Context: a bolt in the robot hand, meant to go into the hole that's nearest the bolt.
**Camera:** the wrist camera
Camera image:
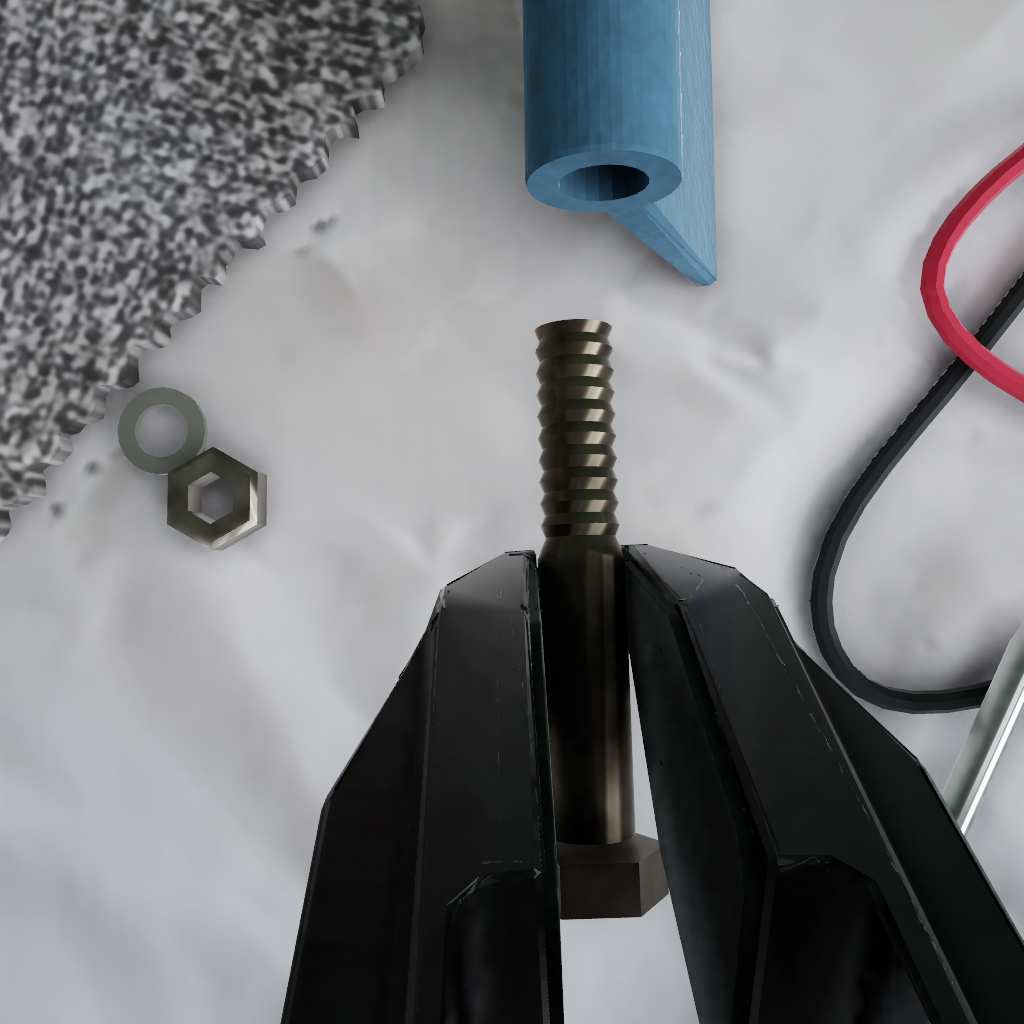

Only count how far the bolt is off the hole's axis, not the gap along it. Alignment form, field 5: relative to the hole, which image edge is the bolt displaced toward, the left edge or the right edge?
Left edge
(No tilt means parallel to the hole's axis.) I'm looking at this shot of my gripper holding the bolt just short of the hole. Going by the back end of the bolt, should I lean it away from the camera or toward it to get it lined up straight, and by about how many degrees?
Away from the camera, 2°
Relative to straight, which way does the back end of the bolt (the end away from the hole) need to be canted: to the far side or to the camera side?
Far side
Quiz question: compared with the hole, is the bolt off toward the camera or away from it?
Toward it
